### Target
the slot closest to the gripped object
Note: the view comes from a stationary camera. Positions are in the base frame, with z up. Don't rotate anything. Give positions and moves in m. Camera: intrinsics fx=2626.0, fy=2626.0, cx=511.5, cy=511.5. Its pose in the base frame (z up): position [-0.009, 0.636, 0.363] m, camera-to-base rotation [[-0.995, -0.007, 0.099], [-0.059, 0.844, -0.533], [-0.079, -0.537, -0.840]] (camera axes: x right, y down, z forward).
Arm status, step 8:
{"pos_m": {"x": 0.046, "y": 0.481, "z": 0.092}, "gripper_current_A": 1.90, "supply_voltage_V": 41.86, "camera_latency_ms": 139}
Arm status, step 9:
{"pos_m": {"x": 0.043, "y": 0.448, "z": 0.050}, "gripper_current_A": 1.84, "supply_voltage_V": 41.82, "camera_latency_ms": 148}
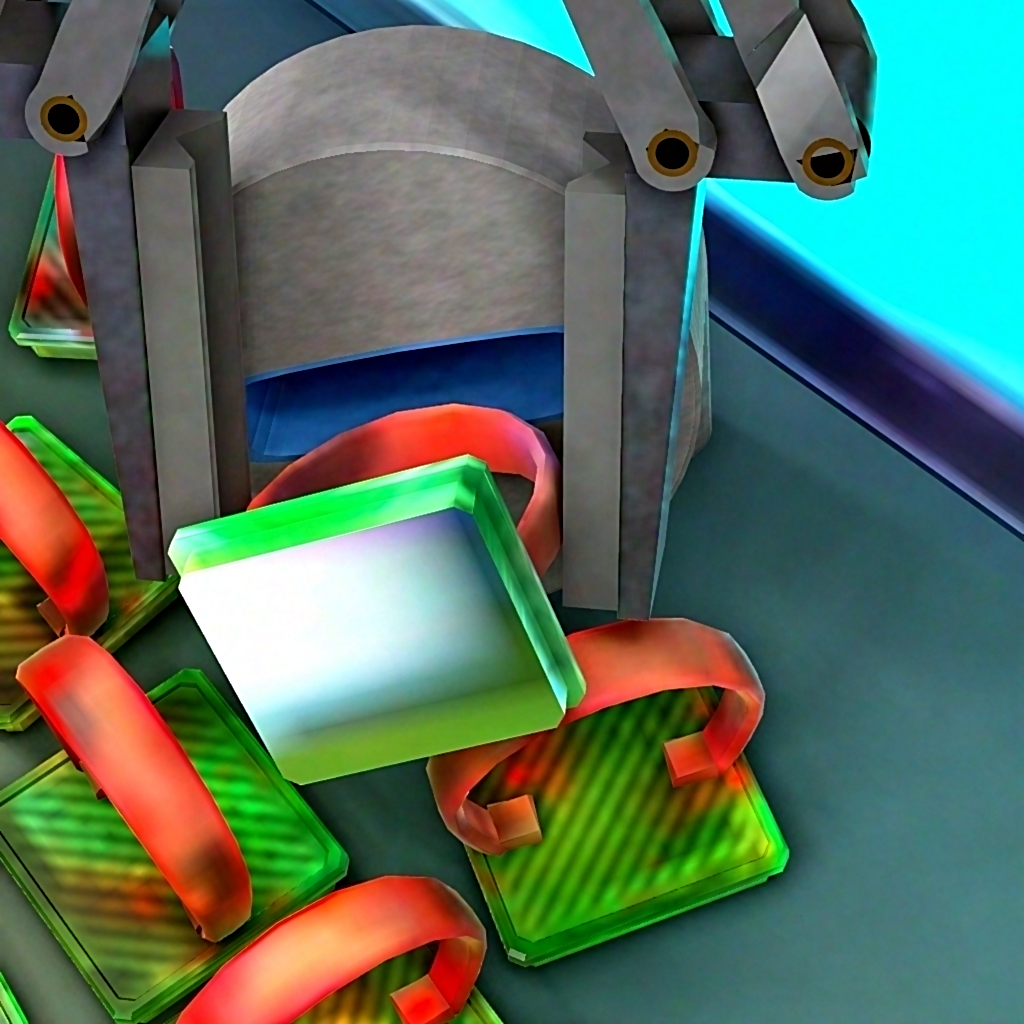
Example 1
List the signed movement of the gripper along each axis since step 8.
{"x": -0.003, "y": -0.033, "z": -0.042}
